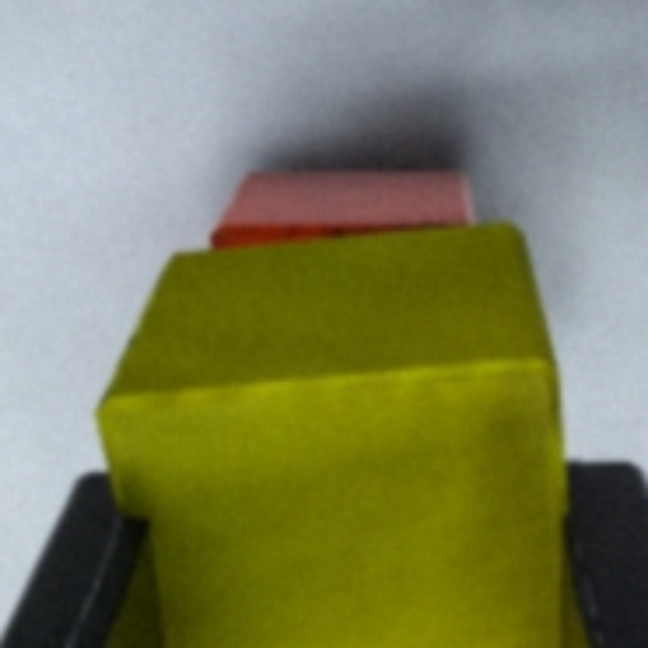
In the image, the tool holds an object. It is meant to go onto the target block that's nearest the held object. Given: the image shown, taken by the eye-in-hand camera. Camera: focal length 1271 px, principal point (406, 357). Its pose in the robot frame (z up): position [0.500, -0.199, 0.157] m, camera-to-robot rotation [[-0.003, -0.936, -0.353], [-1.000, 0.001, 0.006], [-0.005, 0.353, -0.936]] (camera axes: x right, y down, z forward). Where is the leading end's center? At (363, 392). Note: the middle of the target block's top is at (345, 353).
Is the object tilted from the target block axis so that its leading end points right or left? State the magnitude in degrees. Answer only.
left, 1°
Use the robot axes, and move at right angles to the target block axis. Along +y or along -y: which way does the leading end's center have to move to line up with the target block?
+y
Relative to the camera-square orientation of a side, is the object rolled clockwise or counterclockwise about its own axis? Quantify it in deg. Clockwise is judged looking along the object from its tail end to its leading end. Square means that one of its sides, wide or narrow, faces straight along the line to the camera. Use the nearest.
counterclockwise, 10°
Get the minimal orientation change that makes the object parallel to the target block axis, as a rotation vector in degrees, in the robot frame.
[0, 5, 0]
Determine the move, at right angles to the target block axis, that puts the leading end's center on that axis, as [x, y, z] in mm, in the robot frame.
[-7.2, 3.2, 0.0]
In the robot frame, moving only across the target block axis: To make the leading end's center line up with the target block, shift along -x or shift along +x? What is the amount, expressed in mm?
-x, 7.2 mm
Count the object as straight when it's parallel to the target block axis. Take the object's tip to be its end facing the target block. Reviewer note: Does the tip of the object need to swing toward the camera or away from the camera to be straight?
The tip needs to swing 5° away from the camera.
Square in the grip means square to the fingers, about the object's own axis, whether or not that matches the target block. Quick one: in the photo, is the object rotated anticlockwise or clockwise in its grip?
It's rotated anticlockwise in its grip.
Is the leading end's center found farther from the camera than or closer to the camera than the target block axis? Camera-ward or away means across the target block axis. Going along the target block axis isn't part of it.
closer
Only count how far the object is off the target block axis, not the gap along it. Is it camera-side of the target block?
Yes.
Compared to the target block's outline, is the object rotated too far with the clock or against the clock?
against
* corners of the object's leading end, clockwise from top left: (163, 250), (524, 216), (543, 520), (221, 548)
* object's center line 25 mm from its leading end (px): (352, 554)
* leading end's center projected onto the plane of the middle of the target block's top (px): (373, 292)
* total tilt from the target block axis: 5°
